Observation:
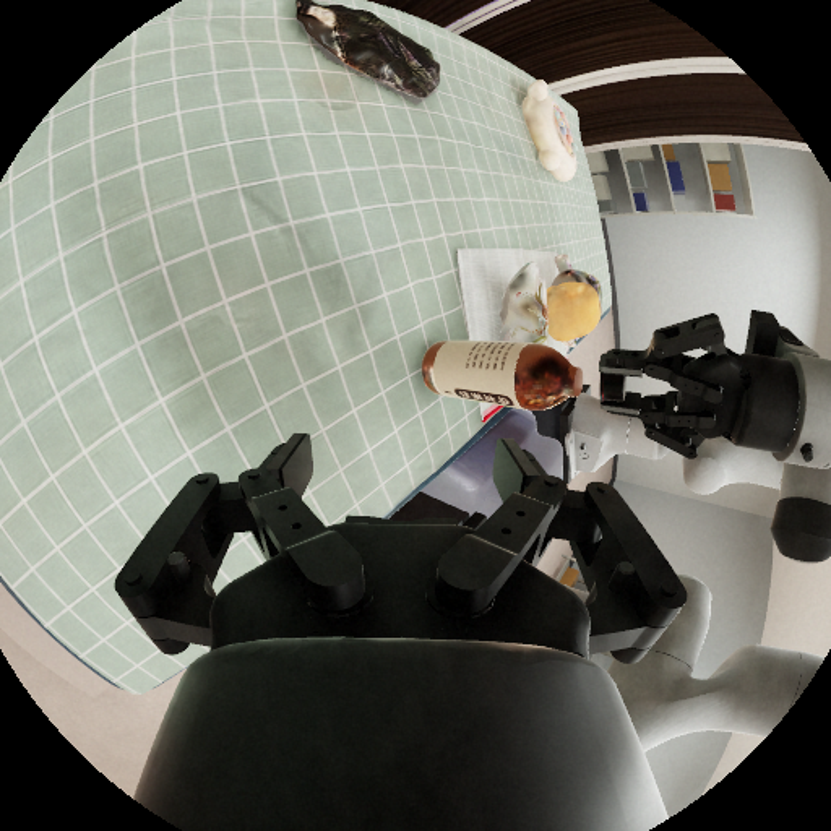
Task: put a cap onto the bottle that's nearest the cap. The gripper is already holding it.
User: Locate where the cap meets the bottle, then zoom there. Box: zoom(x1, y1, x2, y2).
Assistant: zoom(530, 300, 700, 470)
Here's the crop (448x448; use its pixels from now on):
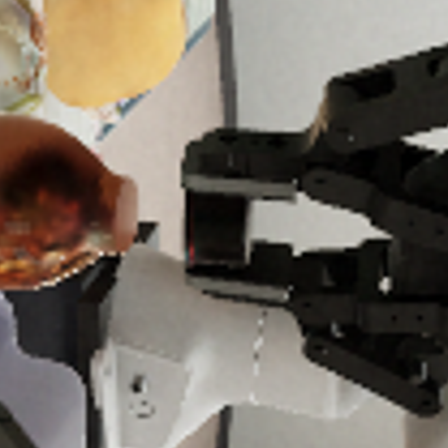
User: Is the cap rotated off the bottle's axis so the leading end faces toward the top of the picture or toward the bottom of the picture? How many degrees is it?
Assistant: 3° down
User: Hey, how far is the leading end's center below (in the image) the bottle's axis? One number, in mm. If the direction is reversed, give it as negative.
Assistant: -3
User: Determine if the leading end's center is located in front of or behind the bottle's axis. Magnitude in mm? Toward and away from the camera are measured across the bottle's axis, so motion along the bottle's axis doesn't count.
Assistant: Can't tell exactly from this view: probably between 5 mm in front and 15 mm behind. A closer look or another angle would help.
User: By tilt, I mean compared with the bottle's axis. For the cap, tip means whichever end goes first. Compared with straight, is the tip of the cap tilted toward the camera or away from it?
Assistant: The tip is tilted 7° toward the camera.
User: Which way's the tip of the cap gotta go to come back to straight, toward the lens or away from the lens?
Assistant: Away
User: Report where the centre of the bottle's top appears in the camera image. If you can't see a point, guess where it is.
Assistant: [127, 215]
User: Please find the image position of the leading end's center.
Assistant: [189, 214]
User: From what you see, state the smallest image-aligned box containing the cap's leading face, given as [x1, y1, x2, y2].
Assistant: [182, 164, 196, 265]
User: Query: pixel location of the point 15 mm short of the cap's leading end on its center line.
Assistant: [233, 218]
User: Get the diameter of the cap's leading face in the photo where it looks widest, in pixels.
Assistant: 102
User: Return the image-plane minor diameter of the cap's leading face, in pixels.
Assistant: 13
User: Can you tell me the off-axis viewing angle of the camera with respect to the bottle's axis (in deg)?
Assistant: 71
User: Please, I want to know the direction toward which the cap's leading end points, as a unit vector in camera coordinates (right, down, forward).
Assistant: [-0.76, -0.10, 0.64]
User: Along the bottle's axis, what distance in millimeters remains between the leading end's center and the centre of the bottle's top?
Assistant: 22 mm
